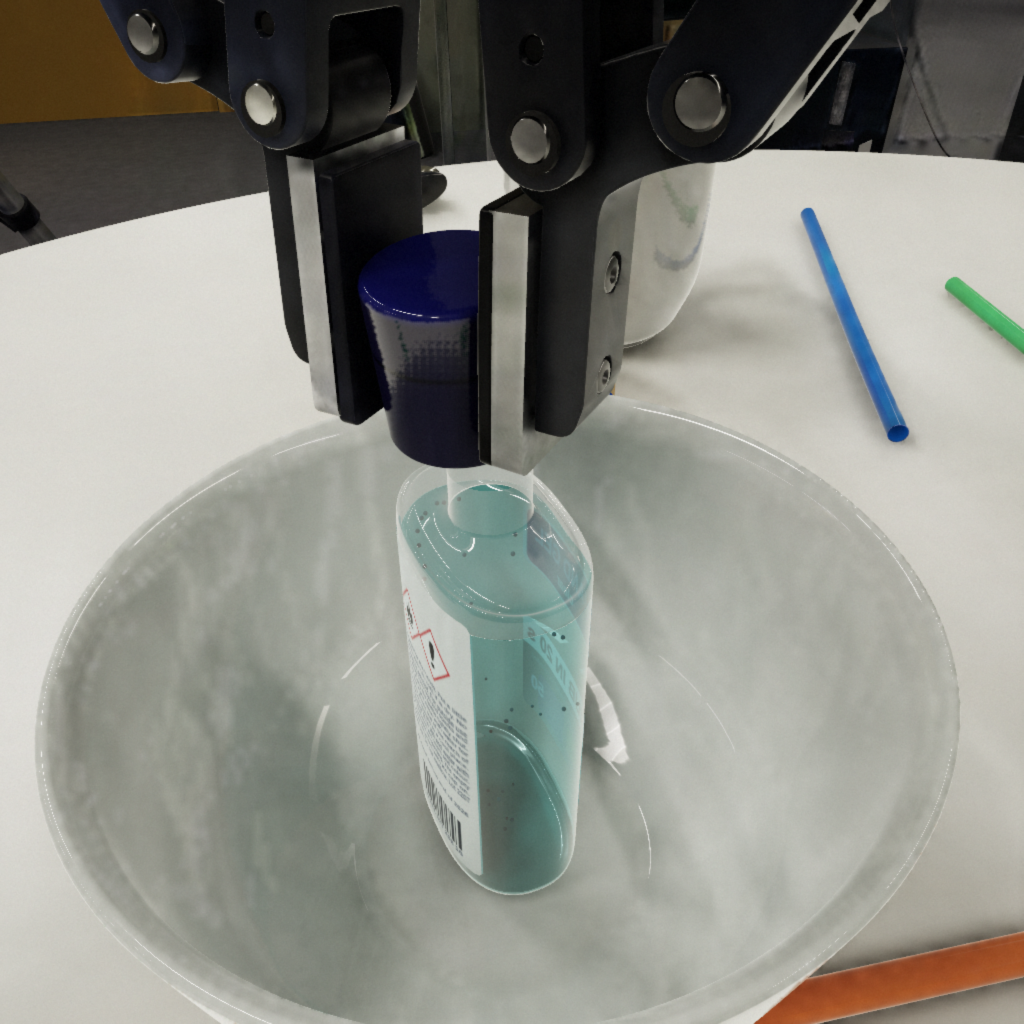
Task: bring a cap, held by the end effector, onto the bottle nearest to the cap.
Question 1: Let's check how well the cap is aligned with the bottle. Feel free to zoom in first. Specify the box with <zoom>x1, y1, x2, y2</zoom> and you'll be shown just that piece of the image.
<zoom>260, 210, 750, 700</zoom>
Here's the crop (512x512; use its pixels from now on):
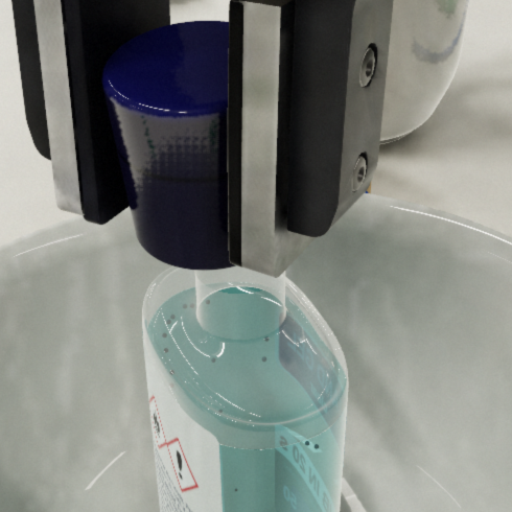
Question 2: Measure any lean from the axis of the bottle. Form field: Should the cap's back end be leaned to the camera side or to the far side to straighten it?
The back end should be leaned 6° to the far side.
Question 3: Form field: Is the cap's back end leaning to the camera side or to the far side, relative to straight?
The back end leans 6° to the camera side.
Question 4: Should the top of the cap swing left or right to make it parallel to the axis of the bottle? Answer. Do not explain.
right
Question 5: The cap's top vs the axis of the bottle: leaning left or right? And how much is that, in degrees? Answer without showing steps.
left, 4°
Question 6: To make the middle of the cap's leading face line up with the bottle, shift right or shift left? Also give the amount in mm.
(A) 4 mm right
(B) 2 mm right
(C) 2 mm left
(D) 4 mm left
A
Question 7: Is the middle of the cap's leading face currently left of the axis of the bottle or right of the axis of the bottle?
left
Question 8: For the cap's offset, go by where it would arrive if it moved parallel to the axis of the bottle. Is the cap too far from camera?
No
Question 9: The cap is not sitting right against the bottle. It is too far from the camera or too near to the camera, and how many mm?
Too near to the camera, by 6 mm.
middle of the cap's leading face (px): [213, 219]
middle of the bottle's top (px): [239, 312]
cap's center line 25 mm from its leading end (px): [193, 71]
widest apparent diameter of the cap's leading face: 158 px
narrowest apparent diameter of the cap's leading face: 97 px
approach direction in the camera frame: [0.01, 0.80, 0.60]
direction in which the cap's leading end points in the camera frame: [0.07, 0.72, 0.69]
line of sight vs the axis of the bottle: 53°
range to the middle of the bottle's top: 16.3 cm
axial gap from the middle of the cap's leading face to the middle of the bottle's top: 23 mm
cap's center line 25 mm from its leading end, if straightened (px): [206, 61]
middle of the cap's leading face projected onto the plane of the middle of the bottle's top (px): [218, 336]
